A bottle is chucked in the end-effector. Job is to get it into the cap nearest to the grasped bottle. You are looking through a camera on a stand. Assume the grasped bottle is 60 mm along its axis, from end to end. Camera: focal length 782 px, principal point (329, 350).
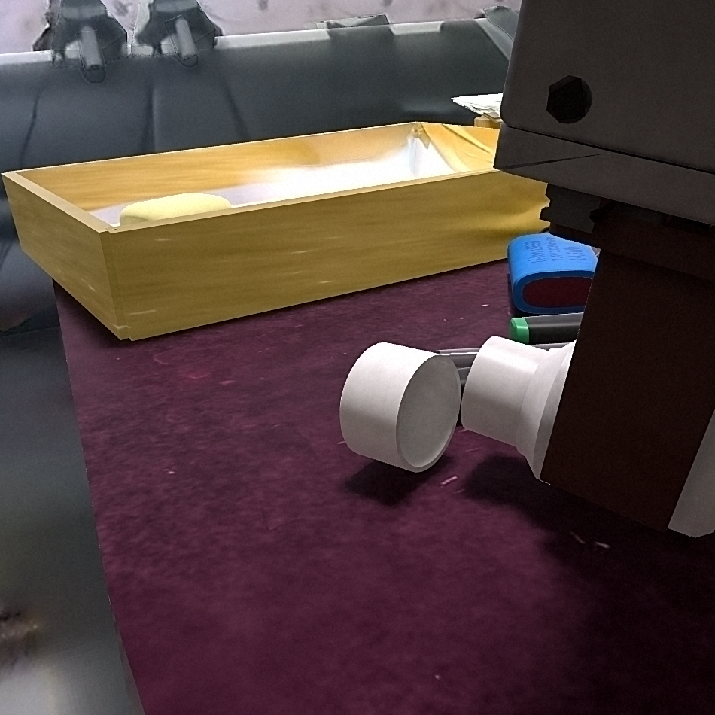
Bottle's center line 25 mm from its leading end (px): (578, 414)
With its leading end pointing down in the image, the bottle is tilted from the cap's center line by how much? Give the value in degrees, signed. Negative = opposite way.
-4
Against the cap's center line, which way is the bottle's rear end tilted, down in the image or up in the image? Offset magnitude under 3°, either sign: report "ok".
Down
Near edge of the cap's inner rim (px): (402, 407)
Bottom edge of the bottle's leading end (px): (466, 429)
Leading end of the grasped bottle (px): (482, 382)
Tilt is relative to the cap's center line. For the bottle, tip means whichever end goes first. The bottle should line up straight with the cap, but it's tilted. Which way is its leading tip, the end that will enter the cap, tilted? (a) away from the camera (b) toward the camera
b
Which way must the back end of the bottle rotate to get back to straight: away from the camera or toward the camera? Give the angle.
Toward the camera, 9°
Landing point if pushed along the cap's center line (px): (454, 376)
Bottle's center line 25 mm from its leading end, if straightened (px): (576, 405)
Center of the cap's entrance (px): (430, 413)
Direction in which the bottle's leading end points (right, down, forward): [-0.83, -0.28, 0.48]
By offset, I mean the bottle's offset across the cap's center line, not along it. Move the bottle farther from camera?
No
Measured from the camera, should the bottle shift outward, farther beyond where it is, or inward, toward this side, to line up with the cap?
Inward
